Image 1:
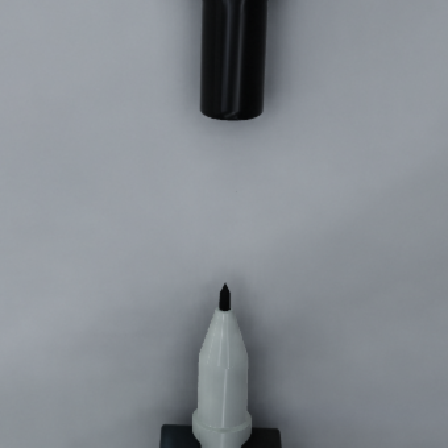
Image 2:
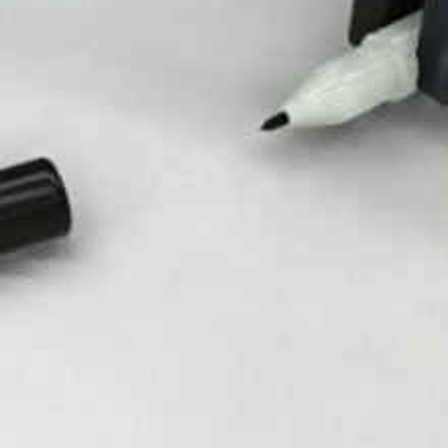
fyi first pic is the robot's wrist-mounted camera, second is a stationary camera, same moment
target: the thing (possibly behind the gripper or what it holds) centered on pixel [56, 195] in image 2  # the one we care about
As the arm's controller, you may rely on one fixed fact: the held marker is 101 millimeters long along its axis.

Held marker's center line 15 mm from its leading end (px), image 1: (223, 361)
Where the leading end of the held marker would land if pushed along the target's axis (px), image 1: (230, 111)
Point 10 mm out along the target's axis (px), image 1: (229, 170)
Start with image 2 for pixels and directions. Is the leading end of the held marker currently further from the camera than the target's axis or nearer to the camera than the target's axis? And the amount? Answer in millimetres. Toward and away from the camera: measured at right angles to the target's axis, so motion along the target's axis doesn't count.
0.1 mm nearer
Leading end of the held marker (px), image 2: (258, 130)
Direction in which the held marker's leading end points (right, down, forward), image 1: [-0.01, -0.97, -0.24]
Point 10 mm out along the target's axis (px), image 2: (129, 172)
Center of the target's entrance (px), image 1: (231, 111)
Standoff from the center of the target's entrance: 30.4 mm
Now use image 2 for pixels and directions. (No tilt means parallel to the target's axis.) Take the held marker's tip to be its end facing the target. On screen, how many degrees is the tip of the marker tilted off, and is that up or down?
6°, down
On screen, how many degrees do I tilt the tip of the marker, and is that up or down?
6°, up
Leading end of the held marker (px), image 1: (225, 281)
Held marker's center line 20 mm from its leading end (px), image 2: (357, 81)
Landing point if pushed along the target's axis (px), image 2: (57, 197)
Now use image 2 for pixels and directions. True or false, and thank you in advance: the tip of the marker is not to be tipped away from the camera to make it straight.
True
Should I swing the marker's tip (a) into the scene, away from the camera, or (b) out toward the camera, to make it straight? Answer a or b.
b
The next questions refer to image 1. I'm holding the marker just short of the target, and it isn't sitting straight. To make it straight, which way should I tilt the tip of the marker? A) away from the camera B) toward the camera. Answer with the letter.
B
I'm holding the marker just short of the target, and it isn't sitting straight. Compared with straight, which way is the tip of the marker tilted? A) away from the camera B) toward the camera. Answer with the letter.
A
